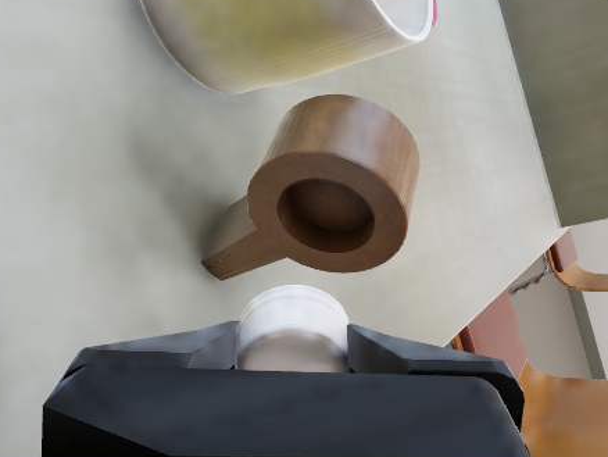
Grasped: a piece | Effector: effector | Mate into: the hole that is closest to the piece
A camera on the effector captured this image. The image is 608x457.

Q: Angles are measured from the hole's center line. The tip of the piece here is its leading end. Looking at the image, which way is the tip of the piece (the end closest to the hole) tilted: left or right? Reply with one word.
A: left
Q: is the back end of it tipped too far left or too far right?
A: right
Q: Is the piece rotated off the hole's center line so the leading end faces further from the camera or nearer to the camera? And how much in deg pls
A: further, 17 deg
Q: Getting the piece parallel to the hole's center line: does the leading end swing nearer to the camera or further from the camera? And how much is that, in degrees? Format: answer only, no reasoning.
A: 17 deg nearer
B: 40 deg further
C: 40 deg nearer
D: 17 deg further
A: A
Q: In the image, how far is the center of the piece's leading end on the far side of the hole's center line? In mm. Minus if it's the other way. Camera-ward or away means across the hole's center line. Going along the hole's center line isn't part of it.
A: 9.3
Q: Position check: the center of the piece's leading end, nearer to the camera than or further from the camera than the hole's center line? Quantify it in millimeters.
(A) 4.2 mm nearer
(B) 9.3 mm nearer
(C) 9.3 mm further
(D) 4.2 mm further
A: C
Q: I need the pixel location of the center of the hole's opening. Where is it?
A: (325, 217)
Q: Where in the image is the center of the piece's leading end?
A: (294, 329)
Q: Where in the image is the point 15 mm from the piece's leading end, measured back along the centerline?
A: (293, 366)
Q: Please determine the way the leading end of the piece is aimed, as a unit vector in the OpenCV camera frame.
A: [-0.05, -0.43, 0.90]
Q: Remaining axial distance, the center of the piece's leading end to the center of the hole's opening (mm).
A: 36.9 mm
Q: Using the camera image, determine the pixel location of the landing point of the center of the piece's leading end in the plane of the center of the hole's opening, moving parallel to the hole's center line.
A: (324, 237)
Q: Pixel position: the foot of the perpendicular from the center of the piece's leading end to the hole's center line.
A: (294, 308)
